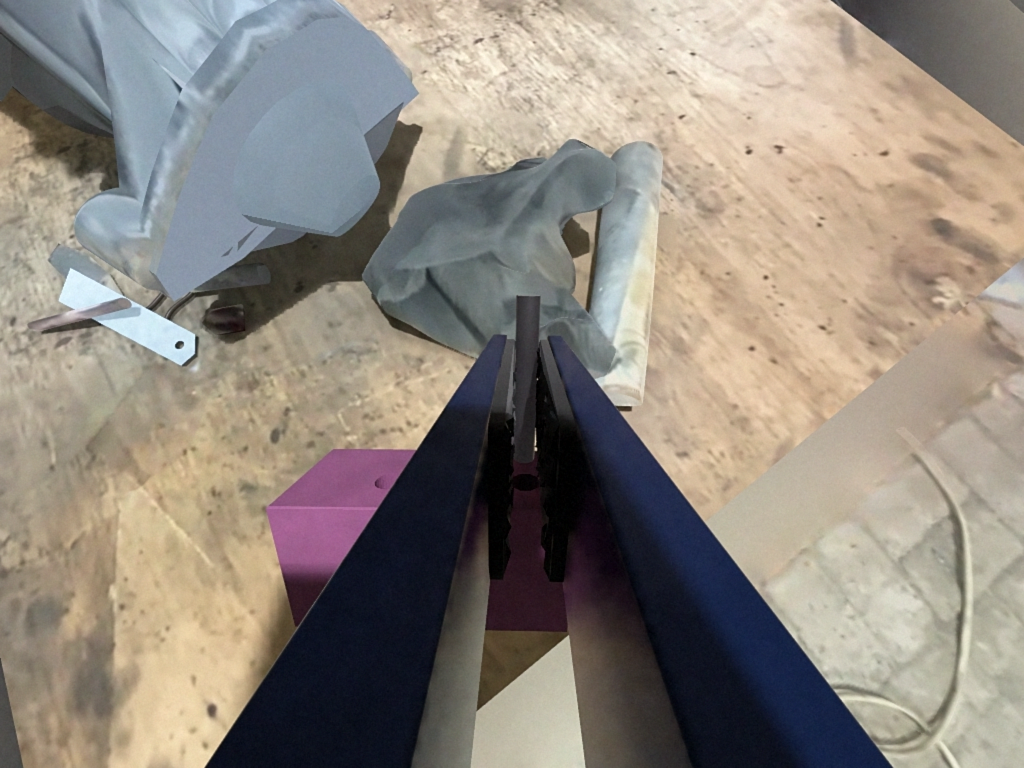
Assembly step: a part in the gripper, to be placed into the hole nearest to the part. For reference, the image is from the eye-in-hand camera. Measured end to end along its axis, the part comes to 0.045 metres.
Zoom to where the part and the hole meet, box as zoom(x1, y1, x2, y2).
zoom(400, 330, 640, 570)
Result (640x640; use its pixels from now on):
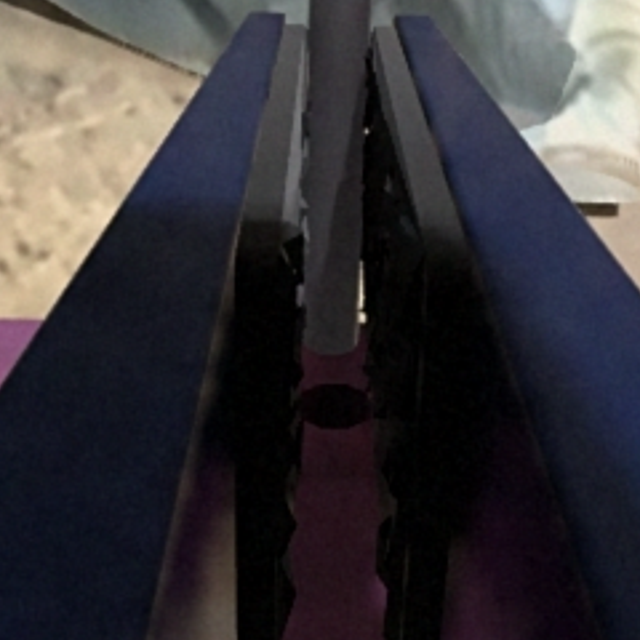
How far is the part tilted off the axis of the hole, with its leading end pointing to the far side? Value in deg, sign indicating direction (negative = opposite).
2
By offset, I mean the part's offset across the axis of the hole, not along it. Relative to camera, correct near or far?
Far
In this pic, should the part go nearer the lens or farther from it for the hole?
Farther
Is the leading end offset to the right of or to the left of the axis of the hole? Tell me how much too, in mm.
left, 0.5 mm
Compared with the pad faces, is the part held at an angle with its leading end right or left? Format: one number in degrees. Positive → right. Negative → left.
0
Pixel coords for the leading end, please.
(330, 340)
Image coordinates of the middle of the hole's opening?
(333, 405)
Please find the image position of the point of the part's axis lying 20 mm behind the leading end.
(335, 165)
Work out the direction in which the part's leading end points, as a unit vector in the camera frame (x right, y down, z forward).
[-0.01, 0.95, 0.31]
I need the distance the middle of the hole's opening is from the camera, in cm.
10.7 cm
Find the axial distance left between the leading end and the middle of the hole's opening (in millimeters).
10.5 mm
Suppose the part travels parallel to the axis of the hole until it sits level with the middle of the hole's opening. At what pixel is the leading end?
(329, 426)
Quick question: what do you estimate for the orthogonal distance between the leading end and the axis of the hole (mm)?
4.1 mm
